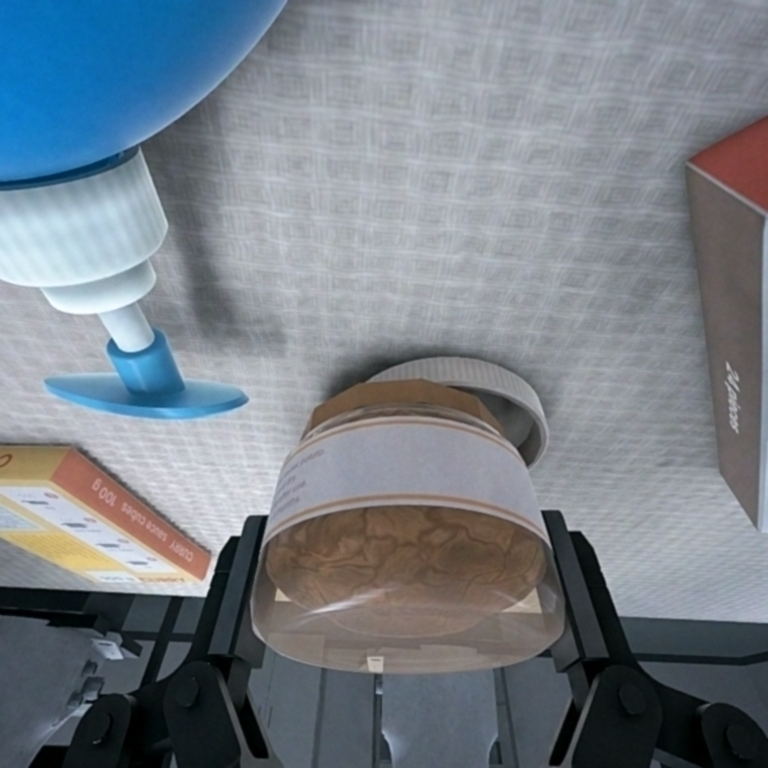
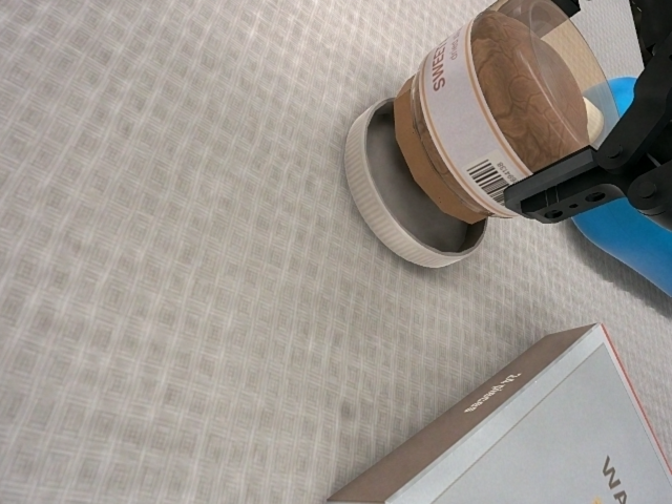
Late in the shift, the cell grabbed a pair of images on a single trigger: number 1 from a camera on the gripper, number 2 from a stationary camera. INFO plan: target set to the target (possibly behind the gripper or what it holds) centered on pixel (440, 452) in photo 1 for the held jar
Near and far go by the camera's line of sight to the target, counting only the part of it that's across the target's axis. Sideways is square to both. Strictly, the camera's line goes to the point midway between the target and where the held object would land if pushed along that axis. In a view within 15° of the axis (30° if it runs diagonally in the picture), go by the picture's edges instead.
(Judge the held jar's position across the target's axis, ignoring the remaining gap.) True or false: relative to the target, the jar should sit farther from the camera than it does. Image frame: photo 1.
True
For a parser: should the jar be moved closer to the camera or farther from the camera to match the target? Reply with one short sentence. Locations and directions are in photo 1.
It should be moved farther from the camera.
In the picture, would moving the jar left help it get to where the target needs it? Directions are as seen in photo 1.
No
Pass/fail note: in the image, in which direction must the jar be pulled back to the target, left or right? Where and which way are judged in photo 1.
Right
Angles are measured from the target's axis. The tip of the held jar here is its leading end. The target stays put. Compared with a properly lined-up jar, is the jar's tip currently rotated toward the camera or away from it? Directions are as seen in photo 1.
The tip is rotated 3° away from the camera.
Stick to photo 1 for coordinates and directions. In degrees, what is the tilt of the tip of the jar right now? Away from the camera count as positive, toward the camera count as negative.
+3°
